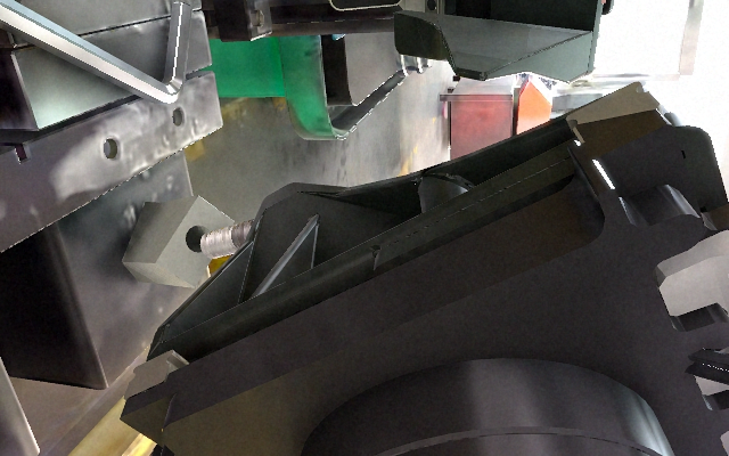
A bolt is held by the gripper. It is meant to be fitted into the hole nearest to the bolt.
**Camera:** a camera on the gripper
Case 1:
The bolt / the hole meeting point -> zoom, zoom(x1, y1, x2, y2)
zoom(150, 150, 290, 290)
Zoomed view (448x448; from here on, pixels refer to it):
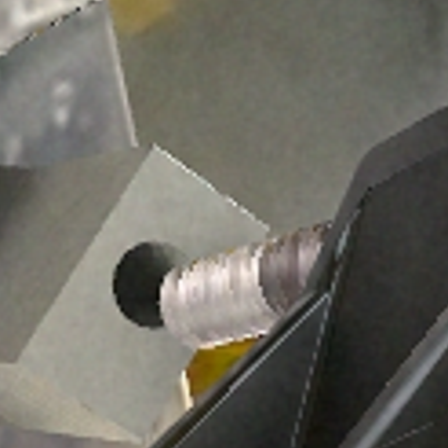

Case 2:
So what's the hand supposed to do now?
Tilt the bolt's back end 8° toward the bottom of the picture and 15° nearer to the camera, pivoting on its leading end. Shift the bolt 3 mm toward the top of the picture and 5 mm further from the camera. Then push it straight in.
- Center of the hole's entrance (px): (155, 284)
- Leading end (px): (190, 306)
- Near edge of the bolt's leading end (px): (153, 306)
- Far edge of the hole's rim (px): (197, 283)
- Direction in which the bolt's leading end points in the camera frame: [-0.79, 0.19, 0.58]
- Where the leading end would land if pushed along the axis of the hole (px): (119, 308)
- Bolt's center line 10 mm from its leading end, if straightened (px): (228, 305)
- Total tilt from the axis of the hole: 17°
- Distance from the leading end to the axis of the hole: 5 mm
